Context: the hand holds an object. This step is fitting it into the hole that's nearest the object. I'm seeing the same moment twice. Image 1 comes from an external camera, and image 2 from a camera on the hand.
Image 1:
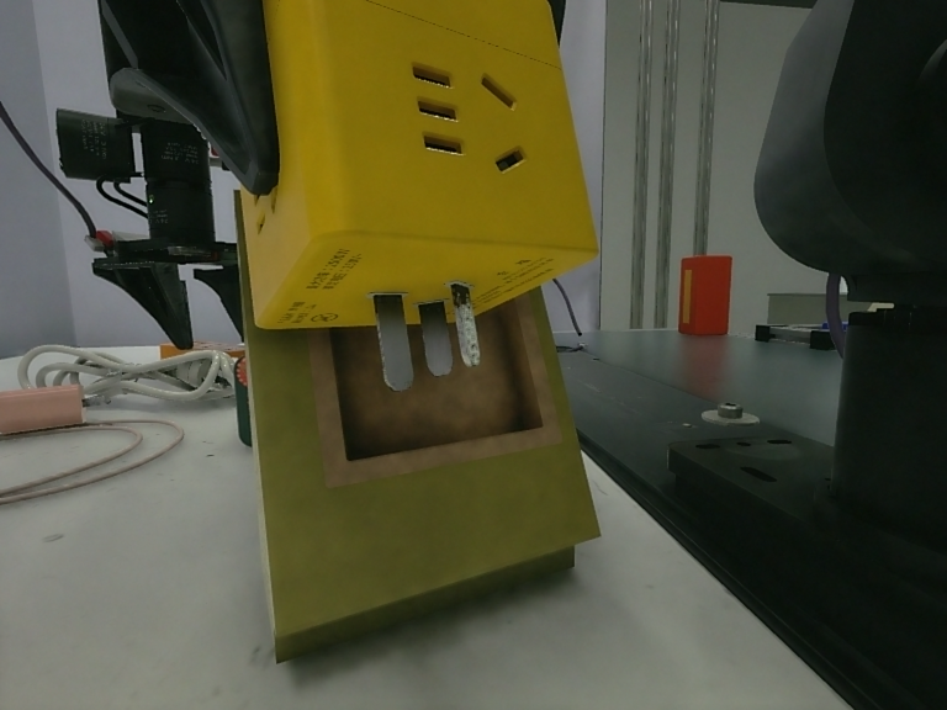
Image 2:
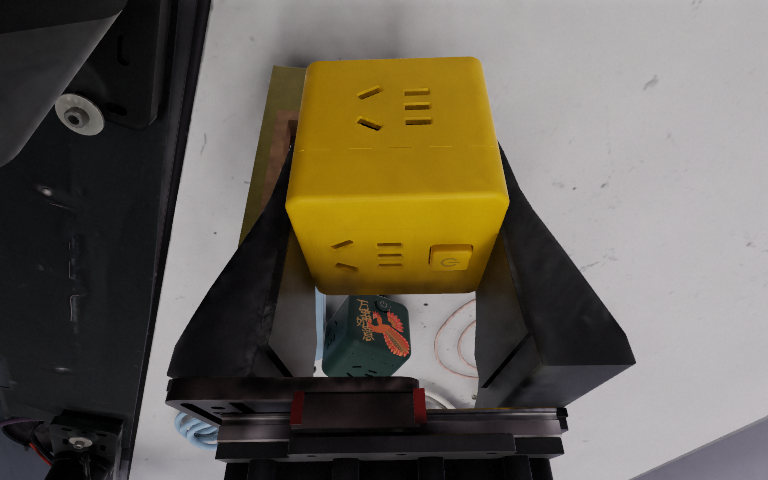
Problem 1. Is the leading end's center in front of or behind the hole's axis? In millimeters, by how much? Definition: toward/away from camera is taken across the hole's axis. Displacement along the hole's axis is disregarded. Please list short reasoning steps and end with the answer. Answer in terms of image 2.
Image 2: leading end at (396, 231), hole at (347, 175)
Image 1: leading end at (356, 225), hole at (436, 343)
Let g be the gap along the axis, d the offset away from image 2's camera, and s the offset to the right in image 2
s ≈ 24.2 mm
In image 2 it looks -21.7 mm out along the axis: 0.57 g + 0.82 d - 0.09 s = -21.7
In image 1 it looks 5.7 mm out along the axis: 0.45 g - 0.56 d - 0.69 s = 5.7
Solving: g = 10.8 mm, d = -31.3 mm
=> 31.3 mm in front

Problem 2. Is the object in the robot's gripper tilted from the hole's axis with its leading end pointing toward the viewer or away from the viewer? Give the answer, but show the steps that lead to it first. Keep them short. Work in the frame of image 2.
If it were straight, the object would be seen about 28° from end-on
It's seen about 33° from end-on
Its tail end leans 33 - 28 = 5° away from the viewer, so its leading end points toward the viewer
=> toward

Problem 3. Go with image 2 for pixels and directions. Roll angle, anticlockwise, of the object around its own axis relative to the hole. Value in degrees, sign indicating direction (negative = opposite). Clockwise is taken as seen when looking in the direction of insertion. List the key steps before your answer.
Across its leading end, its midline runs from (328, 232) to (465, 229)
Matched to the hole, that would run from (328, 231) to (465, 230)
So it's rolled about 1° anticlockwise
=> +1
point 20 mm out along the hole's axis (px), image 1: (461, 321)
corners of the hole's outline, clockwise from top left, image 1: (318, 251), (504, 254), (543, 427), (346, 461)
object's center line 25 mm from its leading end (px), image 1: (391, 182)
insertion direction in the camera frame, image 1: [-0.40, 0.28, 0.87]
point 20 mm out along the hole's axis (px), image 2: (348, 148)
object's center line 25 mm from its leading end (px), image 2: (396, 193)
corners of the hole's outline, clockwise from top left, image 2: (288, 119), (413, 130), (414, 238), (270, 229)
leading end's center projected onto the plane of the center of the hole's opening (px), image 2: (393, 242)
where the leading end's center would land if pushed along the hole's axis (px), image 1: (349, 243)

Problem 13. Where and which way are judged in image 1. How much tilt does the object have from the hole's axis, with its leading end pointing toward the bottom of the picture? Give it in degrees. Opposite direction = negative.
-4
